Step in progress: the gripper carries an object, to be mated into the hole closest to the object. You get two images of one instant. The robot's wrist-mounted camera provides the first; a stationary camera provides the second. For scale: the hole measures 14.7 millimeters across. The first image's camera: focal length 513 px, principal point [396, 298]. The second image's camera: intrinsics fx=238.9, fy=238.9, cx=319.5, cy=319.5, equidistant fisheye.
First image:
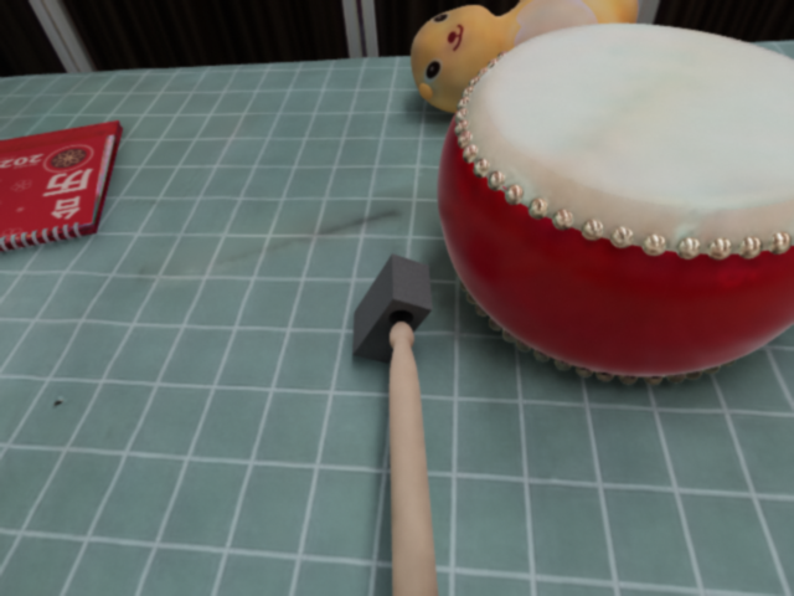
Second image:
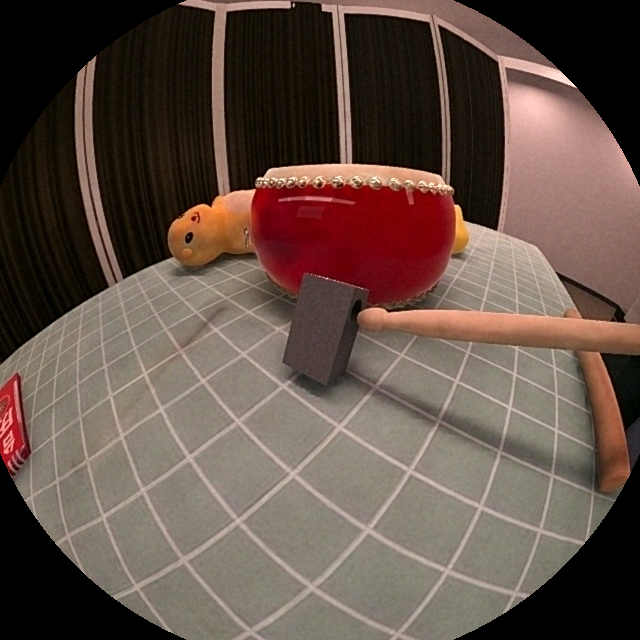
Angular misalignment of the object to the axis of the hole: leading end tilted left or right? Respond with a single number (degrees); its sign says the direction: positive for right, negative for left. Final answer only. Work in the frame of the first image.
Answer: -1

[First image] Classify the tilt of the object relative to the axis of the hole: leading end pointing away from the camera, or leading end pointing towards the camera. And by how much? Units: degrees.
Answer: 16° away

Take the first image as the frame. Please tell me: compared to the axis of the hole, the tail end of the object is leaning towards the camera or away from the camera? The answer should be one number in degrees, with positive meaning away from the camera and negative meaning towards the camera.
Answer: -16

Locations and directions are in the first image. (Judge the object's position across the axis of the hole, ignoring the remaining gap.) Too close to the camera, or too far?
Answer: Too far.
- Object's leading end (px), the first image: [401, 326]
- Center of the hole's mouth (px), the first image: [400, 317]
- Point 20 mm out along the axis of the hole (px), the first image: [401, 345]
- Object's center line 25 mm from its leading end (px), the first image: [402, 352]
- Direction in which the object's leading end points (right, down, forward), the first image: [-0.03, -0.55, 0.83]
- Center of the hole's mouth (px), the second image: [356, 310]
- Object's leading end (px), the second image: [358, 318]
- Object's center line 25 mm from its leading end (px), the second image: [397, 321]
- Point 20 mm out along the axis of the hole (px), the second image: [386, 321]
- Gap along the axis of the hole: 2 mm
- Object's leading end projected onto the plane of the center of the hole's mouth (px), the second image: [355, 317]
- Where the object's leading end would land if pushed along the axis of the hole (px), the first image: [400, 323]

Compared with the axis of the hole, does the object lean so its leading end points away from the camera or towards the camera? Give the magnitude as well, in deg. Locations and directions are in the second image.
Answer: 9° away

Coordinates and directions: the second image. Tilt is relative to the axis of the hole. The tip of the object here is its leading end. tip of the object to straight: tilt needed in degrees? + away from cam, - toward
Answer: -9°

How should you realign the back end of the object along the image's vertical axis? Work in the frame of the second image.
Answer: Tilt it down

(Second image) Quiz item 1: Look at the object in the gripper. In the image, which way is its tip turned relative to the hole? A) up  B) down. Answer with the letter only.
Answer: B
